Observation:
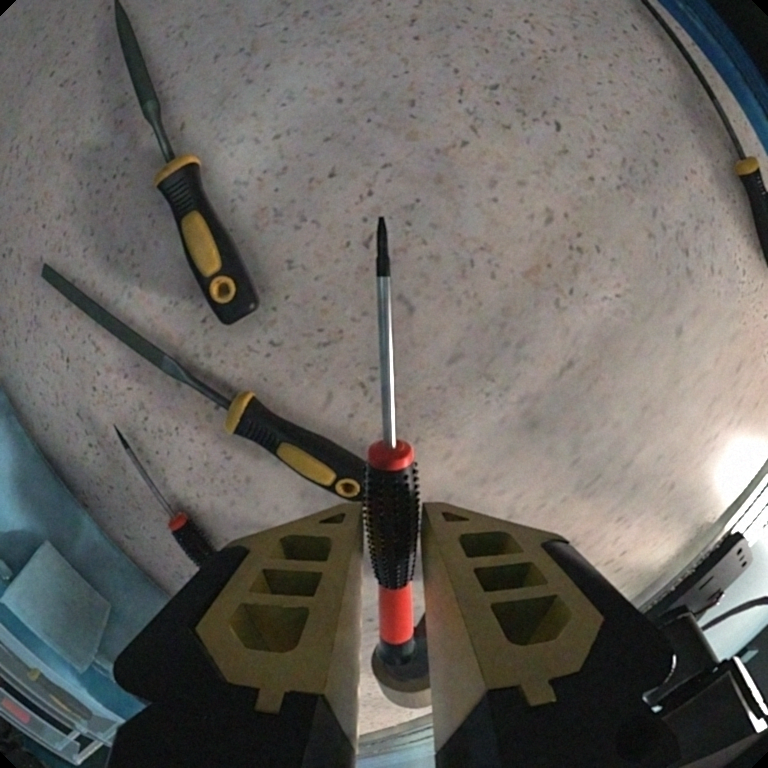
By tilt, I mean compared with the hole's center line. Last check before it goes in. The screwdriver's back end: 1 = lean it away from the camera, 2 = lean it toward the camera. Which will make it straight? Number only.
1
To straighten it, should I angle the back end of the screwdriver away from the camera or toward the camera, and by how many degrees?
Away from the camera, 2 degrees
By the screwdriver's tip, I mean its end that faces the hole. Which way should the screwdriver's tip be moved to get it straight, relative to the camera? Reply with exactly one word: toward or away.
toward
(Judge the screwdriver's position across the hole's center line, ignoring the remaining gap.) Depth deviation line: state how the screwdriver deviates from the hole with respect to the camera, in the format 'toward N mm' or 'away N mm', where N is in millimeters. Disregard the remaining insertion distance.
away 4 mm
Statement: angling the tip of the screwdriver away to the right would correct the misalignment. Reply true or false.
true
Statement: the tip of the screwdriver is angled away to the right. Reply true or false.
false
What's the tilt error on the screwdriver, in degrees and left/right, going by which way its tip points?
7° left
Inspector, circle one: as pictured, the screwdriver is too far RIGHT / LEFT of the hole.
Left
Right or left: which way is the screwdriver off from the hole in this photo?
It's off to the left.
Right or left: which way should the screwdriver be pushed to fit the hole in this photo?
It should be pushed to the right.
